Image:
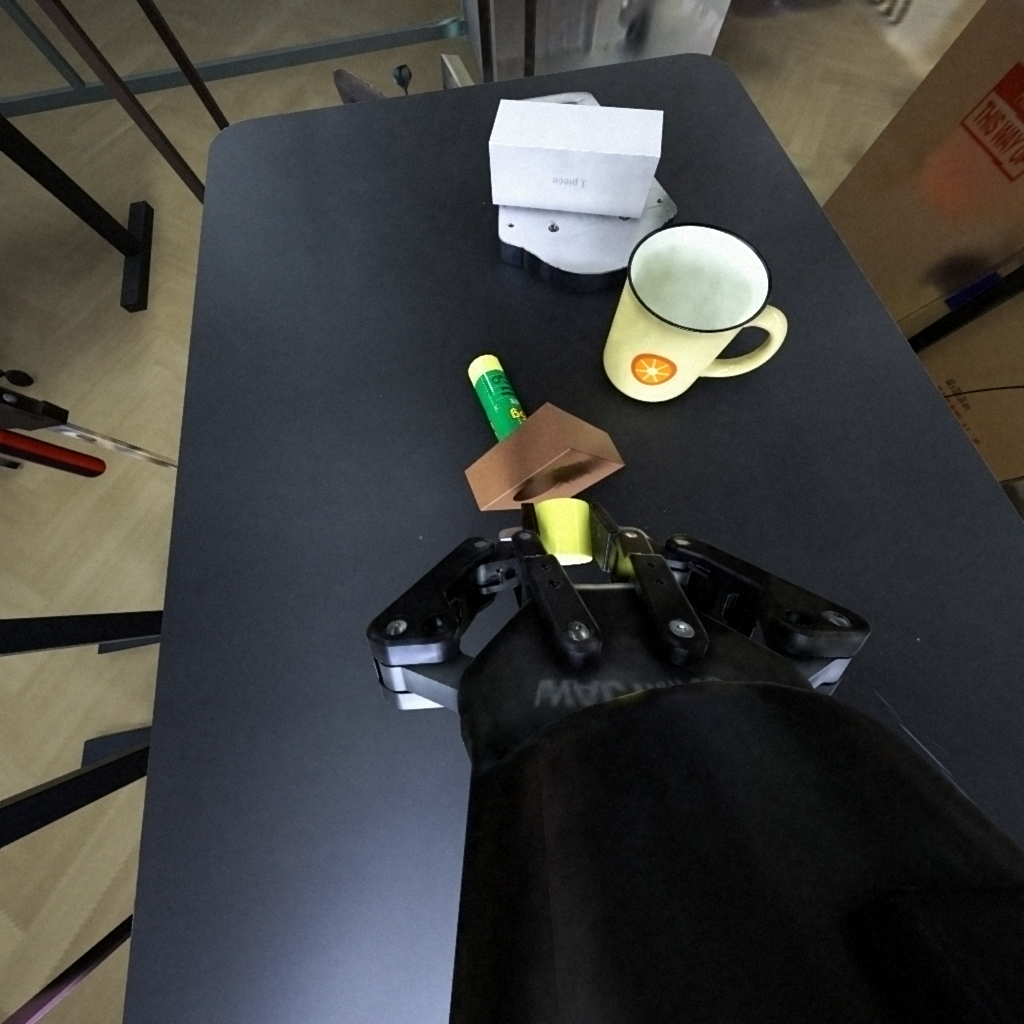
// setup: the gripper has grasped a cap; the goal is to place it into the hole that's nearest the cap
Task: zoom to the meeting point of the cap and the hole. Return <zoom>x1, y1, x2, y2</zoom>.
<zoom>450, 400, 640, 590</zoom>
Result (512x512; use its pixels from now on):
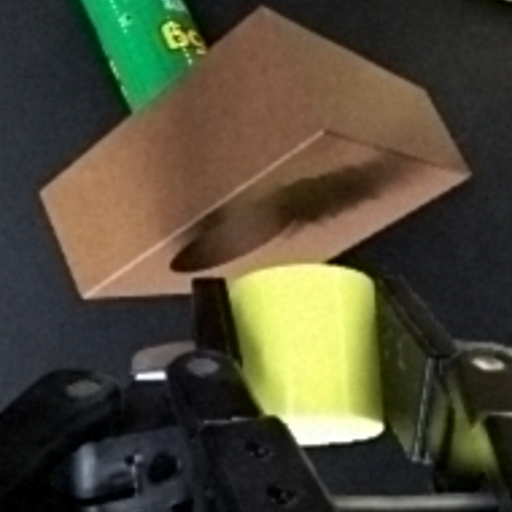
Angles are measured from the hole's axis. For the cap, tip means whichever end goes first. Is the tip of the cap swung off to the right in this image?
Yes.
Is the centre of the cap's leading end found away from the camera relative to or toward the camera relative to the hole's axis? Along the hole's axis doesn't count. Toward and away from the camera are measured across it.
toward
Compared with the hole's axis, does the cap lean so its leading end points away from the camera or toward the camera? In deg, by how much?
away, 9°
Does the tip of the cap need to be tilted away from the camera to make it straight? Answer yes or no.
no
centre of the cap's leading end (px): [298, 289]
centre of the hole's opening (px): [233, 241]
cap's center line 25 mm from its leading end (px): [304, 409]
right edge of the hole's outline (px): [296, 211]
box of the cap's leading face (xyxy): [226, 264, 373, 311]
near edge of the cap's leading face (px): [293, 264]
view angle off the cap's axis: 71°
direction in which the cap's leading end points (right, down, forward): [0.00, -0.95, 0.31]
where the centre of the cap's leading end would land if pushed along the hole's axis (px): [261, 210]
